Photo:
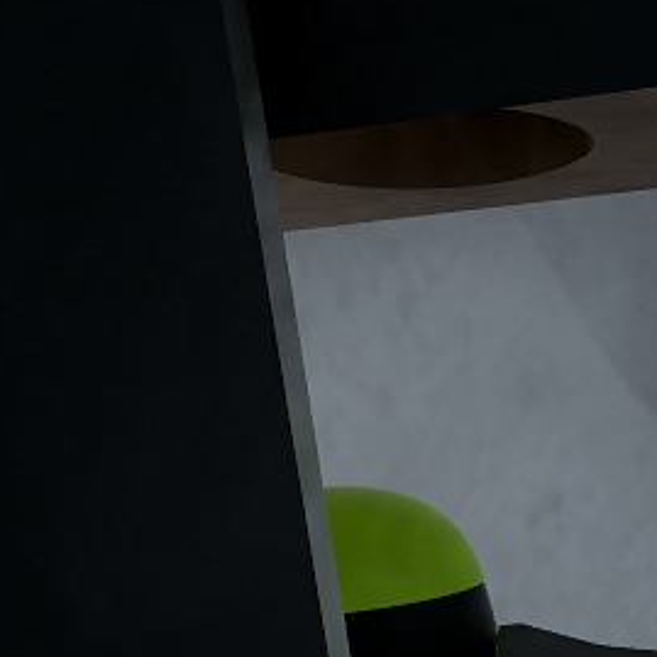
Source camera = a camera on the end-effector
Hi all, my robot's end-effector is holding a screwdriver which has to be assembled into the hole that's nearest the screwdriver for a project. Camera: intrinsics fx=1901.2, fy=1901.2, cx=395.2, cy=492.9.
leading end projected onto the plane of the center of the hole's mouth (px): (322, 163)
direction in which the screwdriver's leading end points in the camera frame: [-0.11, -0.99, -0.08]
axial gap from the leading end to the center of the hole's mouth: 0.0287 m
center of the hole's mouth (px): (423, 150)

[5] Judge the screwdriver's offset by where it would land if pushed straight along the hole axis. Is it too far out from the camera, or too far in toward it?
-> Too far out from the camera, 4.0 mm.

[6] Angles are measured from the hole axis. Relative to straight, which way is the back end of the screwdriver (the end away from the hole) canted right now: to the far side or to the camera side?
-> Far side

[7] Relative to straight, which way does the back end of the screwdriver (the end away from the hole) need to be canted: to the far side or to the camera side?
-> Camera side

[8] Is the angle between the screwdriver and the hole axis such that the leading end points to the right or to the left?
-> left

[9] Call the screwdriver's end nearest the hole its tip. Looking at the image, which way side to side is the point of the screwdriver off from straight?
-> Left
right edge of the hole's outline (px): (593, 147)
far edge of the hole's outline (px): (420, 189)
